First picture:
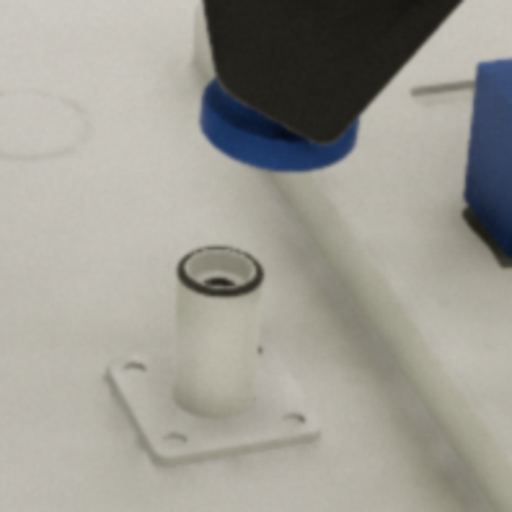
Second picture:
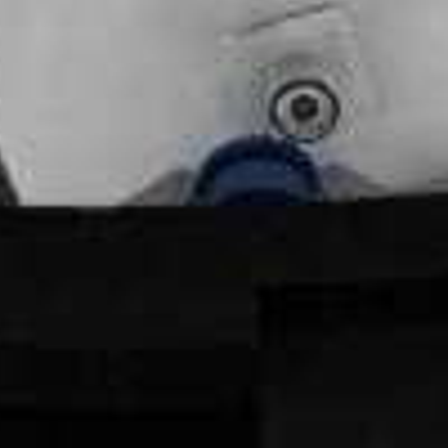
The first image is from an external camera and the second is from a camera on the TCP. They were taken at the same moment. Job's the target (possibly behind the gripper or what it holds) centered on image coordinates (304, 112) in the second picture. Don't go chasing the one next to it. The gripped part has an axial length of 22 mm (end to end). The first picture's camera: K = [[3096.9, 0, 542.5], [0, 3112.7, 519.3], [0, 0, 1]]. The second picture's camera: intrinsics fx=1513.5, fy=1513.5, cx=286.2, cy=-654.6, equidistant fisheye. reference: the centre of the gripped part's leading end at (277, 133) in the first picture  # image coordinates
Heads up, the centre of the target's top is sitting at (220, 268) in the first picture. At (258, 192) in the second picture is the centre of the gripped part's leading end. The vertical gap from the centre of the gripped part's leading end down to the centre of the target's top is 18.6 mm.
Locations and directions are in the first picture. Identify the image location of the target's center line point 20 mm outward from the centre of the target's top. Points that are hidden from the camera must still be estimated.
(230, 87)

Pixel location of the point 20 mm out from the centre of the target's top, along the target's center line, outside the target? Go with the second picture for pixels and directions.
(310, 161)

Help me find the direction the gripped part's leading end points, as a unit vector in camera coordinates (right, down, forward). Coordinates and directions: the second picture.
[-0.04, 0.17, 0.98]

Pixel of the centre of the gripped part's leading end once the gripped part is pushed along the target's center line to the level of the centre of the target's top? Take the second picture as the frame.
(258, 144)

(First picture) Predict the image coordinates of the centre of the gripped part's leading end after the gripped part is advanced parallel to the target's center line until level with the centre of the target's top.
(266, 302)

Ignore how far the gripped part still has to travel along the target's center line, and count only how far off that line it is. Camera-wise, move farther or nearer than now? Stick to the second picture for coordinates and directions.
Nearer

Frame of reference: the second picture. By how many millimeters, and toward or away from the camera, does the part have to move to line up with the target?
4 mm toward the camera.

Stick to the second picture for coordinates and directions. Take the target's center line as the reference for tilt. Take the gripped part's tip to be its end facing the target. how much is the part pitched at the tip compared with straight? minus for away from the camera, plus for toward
+3°

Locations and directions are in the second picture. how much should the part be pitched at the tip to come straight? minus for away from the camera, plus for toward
-3°
